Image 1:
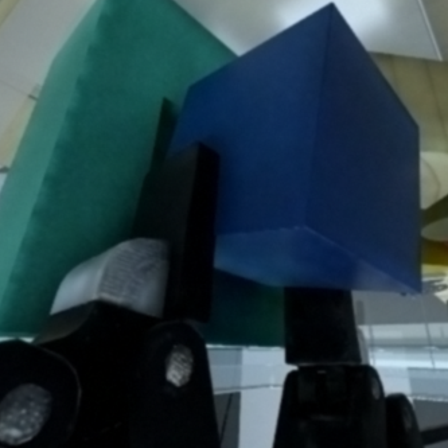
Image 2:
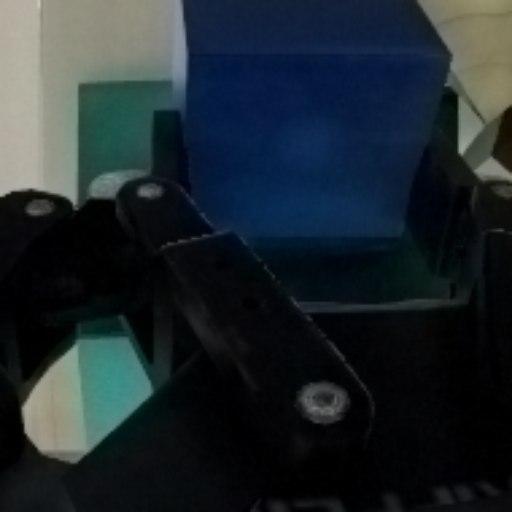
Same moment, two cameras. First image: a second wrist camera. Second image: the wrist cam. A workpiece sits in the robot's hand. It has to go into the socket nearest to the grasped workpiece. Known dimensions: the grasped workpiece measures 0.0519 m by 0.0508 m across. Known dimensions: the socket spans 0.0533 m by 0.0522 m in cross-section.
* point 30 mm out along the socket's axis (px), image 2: (285, 91)

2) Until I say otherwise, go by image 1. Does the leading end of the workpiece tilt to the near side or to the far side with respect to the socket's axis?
far side

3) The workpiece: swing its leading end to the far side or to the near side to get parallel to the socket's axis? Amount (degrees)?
near side, 5 deg

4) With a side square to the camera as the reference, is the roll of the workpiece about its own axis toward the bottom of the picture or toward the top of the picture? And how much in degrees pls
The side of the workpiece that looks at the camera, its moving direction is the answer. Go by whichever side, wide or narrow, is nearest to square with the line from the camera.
up, 32 deg

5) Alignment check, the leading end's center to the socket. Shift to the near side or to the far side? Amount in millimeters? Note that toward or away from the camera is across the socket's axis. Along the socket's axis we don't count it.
0 mm
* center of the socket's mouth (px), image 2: (274, 194)
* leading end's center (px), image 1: (230, 191)
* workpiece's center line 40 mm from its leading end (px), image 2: (295, 39)
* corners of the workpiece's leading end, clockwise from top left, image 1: (188, 85), (288, 160), (268, 285), (137, 241)
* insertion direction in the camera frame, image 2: [0.00, 0.89, 0.46]

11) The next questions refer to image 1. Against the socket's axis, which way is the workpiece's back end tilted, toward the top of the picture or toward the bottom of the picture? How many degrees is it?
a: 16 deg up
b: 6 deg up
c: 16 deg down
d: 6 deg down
d
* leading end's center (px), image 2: (277, 175)
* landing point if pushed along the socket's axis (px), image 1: (218, 196)

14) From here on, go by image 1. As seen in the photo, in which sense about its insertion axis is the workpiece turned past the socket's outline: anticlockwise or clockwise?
clockwise

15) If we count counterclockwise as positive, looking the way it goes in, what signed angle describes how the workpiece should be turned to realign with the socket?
4°
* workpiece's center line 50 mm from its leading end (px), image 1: (373, 161)
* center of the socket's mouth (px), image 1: (218, 195)
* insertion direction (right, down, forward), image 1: [-0.75, 0.28, 0.59]
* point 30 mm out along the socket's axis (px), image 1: (287, 168)
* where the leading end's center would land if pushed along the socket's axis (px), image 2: (275, 195)

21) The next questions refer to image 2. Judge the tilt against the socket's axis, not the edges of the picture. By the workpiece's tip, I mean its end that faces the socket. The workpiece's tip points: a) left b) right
a
